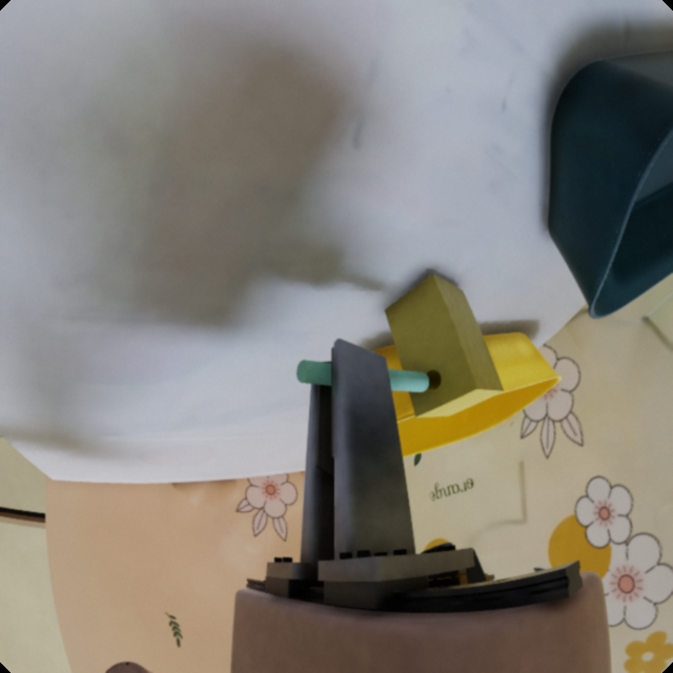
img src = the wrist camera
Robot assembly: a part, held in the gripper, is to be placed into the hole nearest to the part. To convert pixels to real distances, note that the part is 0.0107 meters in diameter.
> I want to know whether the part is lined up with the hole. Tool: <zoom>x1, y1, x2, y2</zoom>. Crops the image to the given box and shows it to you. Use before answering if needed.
<zoom>360, 330, 470, 440</zoom>
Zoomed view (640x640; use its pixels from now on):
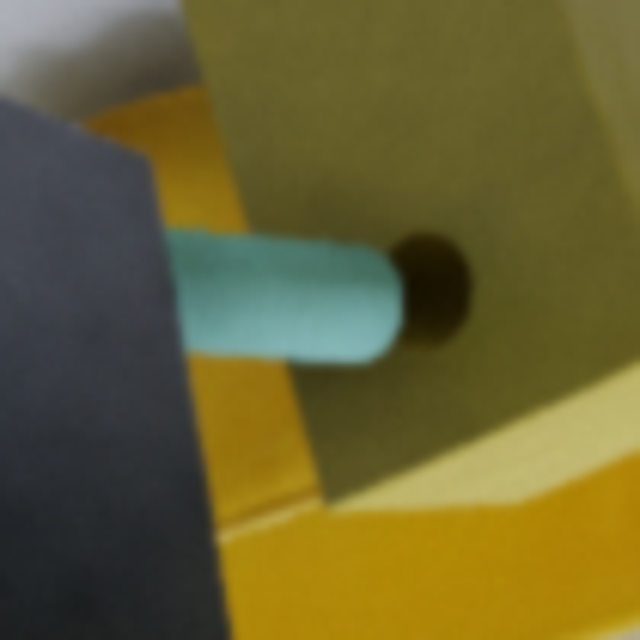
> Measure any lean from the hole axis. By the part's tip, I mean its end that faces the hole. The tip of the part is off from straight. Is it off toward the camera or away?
toward
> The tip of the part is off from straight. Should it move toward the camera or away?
away
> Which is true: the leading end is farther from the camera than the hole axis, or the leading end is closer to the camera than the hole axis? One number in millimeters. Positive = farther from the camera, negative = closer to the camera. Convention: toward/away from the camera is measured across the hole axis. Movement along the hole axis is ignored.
2.0
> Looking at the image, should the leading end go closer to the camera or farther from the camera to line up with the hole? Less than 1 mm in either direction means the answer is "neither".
Closer
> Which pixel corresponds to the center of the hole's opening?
(422, 291)
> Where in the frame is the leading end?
(360, 304)
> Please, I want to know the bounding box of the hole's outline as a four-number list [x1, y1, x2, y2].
[374, 231, 472, 351]
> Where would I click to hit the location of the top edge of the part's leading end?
(366, 246)
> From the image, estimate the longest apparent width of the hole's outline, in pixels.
121
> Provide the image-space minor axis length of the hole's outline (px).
97
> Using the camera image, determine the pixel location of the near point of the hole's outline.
(472, 296)
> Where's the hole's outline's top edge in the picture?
(429, 231)
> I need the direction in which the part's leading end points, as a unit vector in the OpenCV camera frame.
[0.82, 0.15, 0.56]
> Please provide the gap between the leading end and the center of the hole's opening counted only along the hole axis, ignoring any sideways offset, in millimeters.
7.1
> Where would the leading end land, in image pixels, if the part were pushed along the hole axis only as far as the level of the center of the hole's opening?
(403, 309)
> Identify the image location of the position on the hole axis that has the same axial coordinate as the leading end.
(379, 286)
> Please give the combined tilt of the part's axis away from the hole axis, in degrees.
4.1
